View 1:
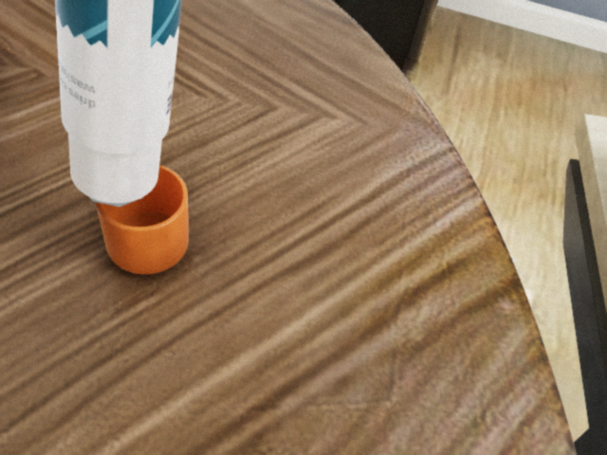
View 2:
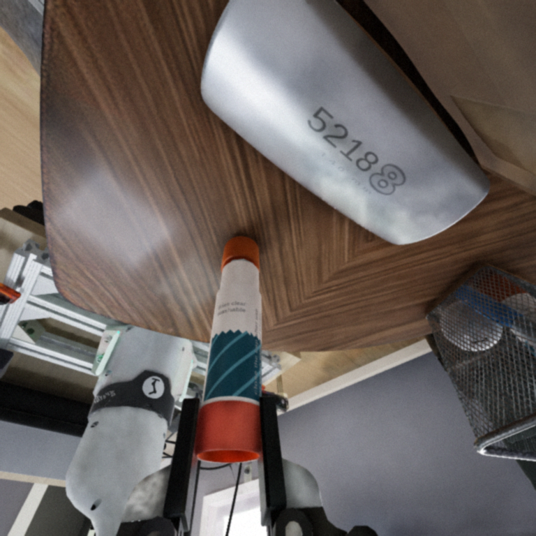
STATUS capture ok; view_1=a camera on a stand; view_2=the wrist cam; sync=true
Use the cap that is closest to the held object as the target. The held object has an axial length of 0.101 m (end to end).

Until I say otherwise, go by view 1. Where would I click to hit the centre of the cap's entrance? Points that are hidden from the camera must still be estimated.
(142, 194)

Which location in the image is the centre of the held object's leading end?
(114, 181)

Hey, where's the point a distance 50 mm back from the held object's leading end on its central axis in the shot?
(119, 26)

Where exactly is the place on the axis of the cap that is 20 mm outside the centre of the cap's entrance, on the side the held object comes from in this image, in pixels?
(135, 146)

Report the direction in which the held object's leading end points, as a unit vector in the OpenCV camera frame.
[-0.23, 0.64, 0.73]

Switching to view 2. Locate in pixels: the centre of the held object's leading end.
(241, 269)

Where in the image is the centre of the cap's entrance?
(240, 269)

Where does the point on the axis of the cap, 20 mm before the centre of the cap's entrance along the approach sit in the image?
(238, 289)

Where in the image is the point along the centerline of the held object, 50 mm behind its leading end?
(236, 338)

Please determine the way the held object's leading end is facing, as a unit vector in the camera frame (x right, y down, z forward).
[-0.02, -0.72, 0.69]

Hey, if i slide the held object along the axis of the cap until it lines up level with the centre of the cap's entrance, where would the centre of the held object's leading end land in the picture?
(241, 261)

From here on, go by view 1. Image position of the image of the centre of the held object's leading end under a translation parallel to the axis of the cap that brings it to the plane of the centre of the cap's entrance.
(117, 199)

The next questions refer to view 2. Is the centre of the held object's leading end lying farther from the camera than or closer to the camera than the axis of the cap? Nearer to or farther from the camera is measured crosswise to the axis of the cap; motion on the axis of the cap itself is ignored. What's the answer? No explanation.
Closer

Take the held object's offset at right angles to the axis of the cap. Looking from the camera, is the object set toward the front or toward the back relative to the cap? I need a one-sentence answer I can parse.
It is set toward the front.

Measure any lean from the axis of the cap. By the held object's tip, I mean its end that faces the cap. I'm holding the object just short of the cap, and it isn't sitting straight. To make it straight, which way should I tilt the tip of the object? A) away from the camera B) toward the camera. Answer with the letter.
A

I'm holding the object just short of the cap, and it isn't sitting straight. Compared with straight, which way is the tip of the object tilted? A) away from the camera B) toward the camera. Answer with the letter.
B

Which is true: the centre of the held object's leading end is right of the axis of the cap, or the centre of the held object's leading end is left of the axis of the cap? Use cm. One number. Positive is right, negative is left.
0.05
